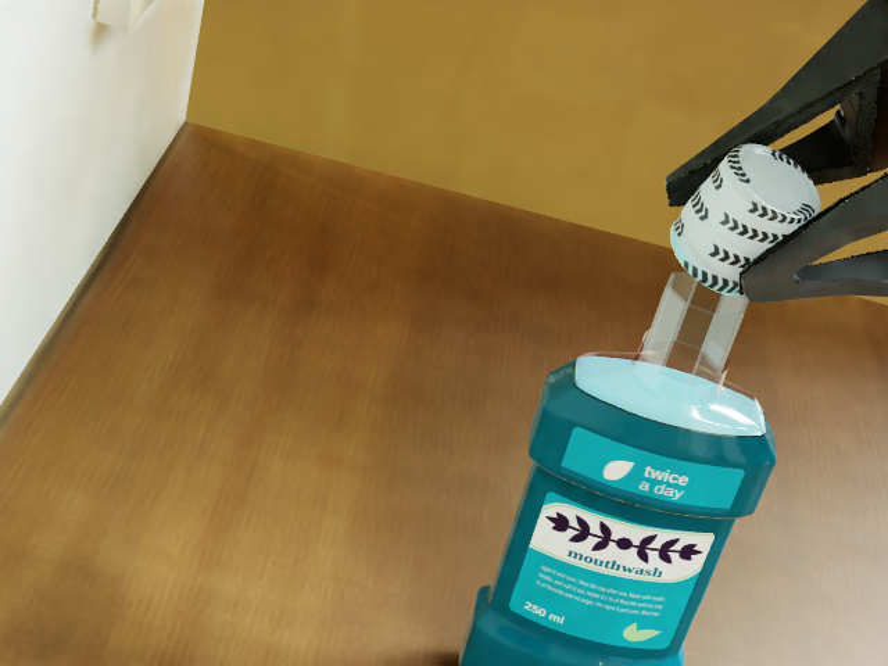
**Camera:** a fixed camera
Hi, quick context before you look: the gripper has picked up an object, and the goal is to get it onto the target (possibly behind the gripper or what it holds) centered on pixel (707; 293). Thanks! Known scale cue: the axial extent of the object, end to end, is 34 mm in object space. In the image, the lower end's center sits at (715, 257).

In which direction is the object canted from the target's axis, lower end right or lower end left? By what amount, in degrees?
Left, 15°
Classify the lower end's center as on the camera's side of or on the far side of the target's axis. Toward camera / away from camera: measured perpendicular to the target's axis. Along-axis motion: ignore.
Far side
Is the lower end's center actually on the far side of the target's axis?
Yes
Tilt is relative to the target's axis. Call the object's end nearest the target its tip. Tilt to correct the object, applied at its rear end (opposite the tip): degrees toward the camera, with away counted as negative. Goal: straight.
-11°
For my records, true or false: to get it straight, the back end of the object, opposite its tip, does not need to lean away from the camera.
False
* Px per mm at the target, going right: 3.4
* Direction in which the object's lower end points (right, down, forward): [-0.40, 0.61, 0.68]
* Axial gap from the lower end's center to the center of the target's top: 10.5 mm
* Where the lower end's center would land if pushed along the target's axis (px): (704, 286)
